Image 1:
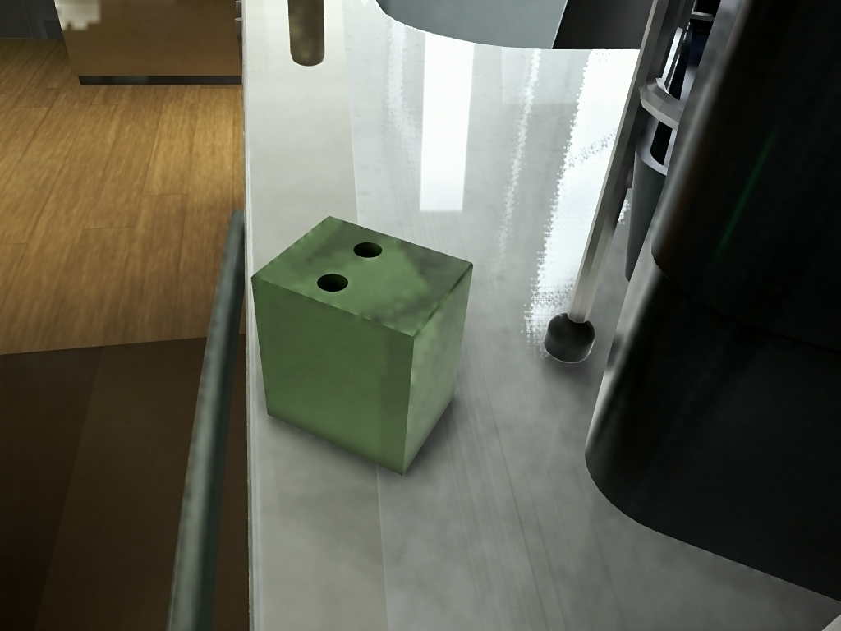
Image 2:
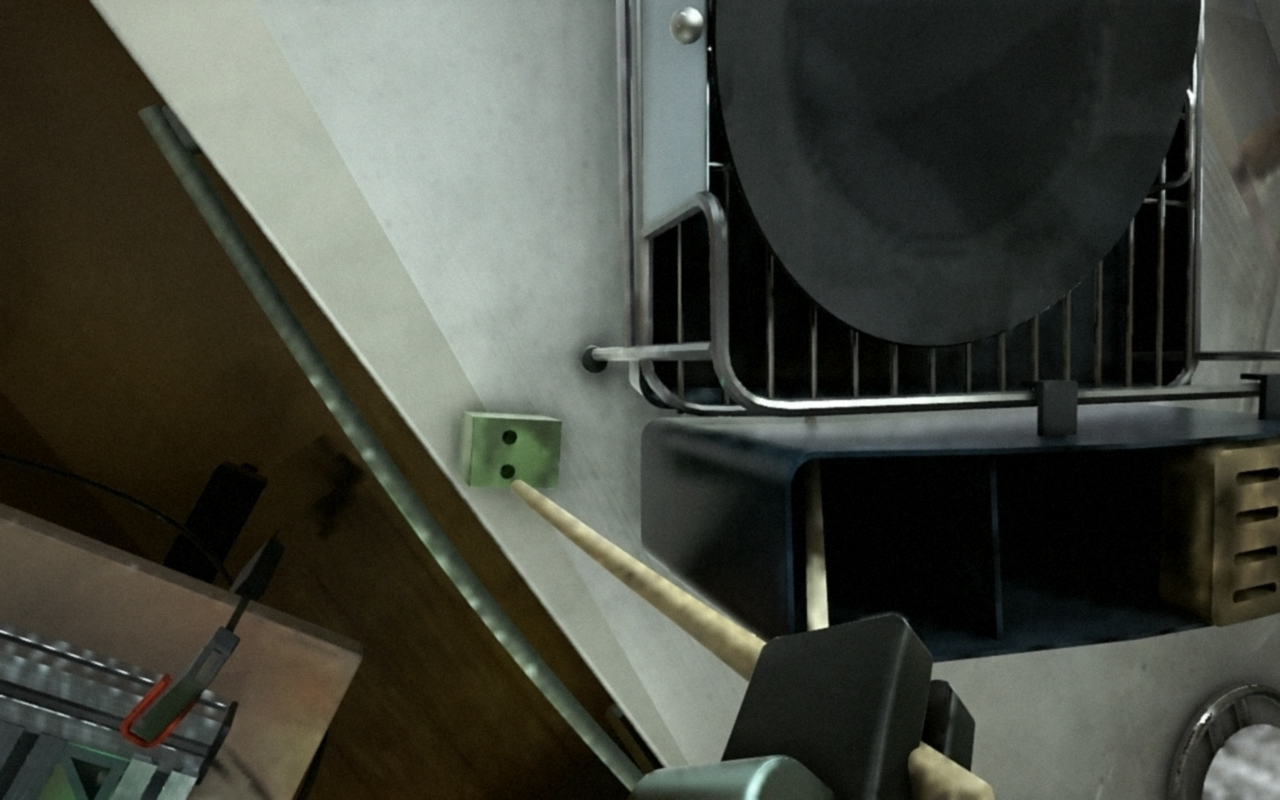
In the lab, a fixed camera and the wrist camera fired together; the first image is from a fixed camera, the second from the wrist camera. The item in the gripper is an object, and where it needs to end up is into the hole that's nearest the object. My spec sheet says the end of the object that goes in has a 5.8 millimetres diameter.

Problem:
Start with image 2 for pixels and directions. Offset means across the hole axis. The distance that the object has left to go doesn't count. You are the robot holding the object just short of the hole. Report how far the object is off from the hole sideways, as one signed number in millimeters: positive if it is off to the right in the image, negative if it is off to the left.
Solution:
-4 mm

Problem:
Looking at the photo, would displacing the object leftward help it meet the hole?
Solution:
No
